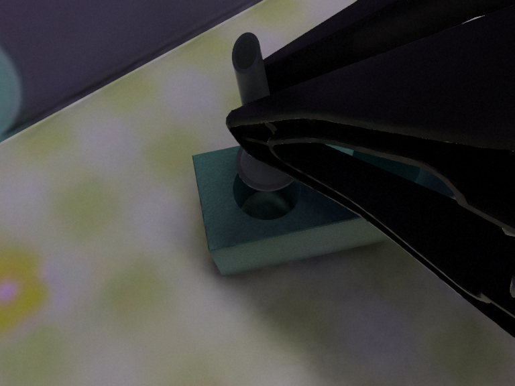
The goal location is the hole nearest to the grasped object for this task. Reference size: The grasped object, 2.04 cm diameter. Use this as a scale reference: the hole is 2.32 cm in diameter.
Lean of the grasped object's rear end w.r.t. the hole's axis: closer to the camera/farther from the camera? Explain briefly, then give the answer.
If it were straight, the grasped object would be seen about 28° from end-on
It's seen about 30° from end-on
Its rear end leans 30 - 28 = 2° farther from the camera, so its leading end points closer to the camera
=> farther
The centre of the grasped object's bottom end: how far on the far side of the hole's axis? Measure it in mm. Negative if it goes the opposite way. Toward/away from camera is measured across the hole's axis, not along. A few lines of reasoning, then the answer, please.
Leading end at [269, 161], hole at [266, 187]
Gap along the axis ≈ 16.9 mm
Pushed straight in, it lands at [269, 183]
Its miss has a component of 3.8 px farther from the camera
Scale that way ≈ 2.67 px/mm
Offset = 3.8 / 2.67 = 1.4 mm
=> 1.4
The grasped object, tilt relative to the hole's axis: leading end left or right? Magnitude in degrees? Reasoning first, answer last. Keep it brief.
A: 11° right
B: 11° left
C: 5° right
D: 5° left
Leading end at [269, 161]
30 mm back along its center line: [255, 100]
If it were straight, that would be at [267, 102]
The difference has a component of 11.4 px left
At about 4.19 px/mm, that's 11.4 / 4.19 = 2.7 mm
Its rear end leans asin(2.7 / 30) = 5° that way, so its leading end points right
=> C
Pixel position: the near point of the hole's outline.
[267, 219]
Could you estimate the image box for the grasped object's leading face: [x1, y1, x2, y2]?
[236, 132, 302, 191]
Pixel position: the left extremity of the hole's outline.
[232, 189]
